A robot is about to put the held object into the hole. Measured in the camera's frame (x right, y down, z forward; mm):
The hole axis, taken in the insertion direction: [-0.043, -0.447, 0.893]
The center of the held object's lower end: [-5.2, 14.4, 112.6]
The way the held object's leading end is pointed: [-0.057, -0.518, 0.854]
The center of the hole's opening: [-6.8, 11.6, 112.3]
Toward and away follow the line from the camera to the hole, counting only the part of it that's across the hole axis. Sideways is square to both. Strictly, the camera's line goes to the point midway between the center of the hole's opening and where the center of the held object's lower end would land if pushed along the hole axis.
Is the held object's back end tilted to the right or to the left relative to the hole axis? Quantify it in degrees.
Right, 1 degree
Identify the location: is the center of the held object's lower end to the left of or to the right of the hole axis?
Right
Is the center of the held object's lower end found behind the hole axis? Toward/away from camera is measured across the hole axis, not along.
Yes
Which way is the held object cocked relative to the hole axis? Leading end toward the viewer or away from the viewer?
Toward
